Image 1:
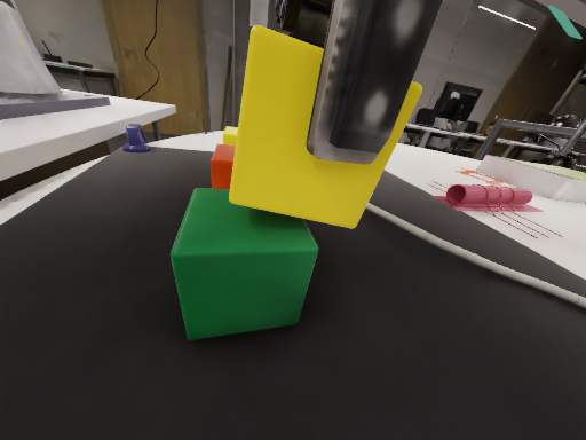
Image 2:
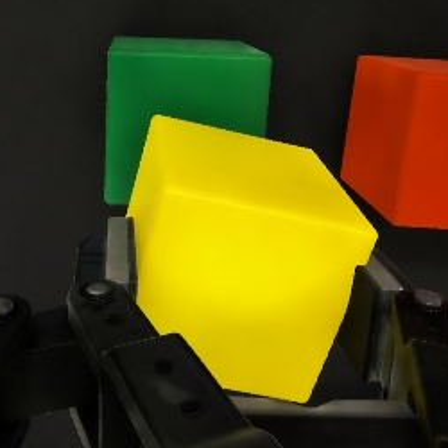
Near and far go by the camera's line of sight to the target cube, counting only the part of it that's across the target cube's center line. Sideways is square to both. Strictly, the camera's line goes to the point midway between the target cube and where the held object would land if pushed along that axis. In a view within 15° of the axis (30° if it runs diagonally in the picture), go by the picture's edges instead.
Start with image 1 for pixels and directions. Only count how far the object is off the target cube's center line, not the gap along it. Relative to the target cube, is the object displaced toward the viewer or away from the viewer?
Away from the viewer
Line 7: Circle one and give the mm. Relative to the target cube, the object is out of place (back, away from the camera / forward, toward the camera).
Back, away from the camera, 12 mm
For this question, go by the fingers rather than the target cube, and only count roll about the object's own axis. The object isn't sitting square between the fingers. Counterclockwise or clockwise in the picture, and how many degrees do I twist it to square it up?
Counterclockwise, 11°
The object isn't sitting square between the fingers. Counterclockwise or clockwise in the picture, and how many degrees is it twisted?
Clockwise, 11°
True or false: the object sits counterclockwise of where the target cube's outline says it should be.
False.
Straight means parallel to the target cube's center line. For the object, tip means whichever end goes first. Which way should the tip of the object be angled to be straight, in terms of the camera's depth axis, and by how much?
Away from the camera, 2°
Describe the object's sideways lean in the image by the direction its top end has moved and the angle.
Right, 6°
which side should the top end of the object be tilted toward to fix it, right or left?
left
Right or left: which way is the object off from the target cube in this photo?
It's off to the right.
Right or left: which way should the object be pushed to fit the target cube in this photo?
It should be pushed to the left.
